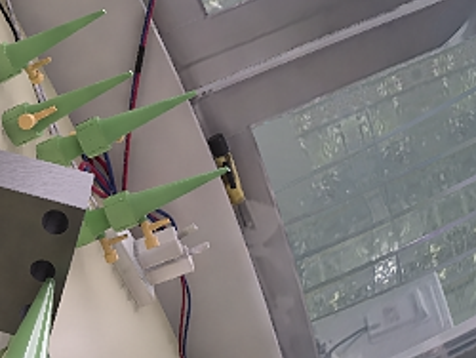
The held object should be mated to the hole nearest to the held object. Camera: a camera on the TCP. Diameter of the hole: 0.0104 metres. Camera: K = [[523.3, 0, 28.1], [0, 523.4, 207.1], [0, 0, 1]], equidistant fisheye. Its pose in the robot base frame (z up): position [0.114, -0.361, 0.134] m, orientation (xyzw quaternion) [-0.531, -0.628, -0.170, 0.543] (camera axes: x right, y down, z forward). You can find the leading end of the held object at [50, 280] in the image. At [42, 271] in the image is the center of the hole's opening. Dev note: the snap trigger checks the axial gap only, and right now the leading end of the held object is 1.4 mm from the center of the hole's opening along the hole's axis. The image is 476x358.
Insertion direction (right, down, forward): [0.20, -0.40, 0.89]

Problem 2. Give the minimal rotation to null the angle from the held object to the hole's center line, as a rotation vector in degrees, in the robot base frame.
[0, 0, 0]
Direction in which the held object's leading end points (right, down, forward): [0.20, -0.40, 0.89]
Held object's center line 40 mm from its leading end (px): [31, 341]

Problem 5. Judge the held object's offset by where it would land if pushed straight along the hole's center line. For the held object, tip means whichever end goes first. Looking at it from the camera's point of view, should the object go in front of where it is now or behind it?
front

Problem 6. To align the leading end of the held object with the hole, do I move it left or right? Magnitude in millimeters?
Left, 4.0 mm

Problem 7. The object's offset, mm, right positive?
4.0 mm
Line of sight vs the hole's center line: 32 degrees
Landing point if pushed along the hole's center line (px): [50, 278]

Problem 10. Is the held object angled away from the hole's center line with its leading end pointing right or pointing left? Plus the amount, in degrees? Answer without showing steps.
0 degrees

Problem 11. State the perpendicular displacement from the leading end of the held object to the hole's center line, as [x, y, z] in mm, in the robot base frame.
[-2.8, -3.3, -1.5]
